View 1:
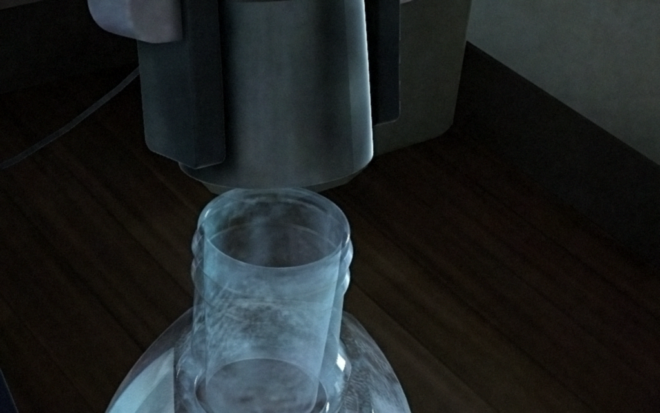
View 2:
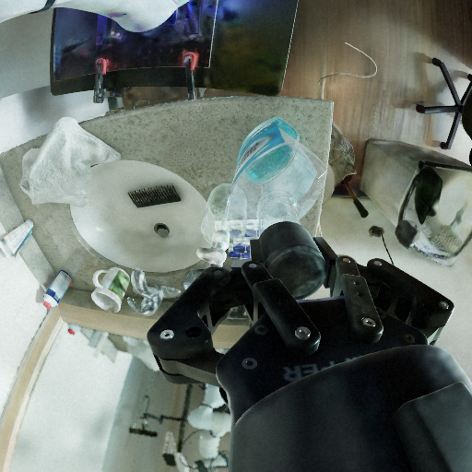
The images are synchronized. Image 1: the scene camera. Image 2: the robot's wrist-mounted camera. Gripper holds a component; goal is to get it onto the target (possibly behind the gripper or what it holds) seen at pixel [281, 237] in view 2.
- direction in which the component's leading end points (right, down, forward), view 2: [0.02, -0.37, 0.93]
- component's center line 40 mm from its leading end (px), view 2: (295, 274)
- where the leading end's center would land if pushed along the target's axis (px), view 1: (271, 216)
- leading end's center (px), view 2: (284, 246)
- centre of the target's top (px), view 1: (274, 224)
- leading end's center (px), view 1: (276, 159)
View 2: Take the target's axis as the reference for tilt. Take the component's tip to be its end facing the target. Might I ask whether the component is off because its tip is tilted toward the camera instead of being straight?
No
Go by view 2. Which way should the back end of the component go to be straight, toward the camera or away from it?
Away from the camera, by 15°.
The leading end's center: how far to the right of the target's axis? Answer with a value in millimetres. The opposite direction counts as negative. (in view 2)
1.7
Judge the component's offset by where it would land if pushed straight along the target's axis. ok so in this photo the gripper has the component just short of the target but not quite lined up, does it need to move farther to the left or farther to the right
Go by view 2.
farther to the left
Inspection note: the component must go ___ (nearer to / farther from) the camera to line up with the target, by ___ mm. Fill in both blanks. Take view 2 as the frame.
Farther from, 2.6 mm
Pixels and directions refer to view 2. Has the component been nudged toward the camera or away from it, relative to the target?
Toward it
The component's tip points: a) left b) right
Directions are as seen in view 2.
a
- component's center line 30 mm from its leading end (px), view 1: (269, 25)
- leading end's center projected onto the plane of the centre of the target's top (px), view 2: (282, 234)
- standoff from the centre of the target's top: 15.5 mm
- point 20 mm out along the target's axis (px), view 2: (283, 253)
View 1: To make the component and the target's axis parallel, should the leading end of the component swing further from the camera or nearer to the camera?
further
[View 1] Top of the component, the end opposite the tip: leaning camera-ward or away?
Away
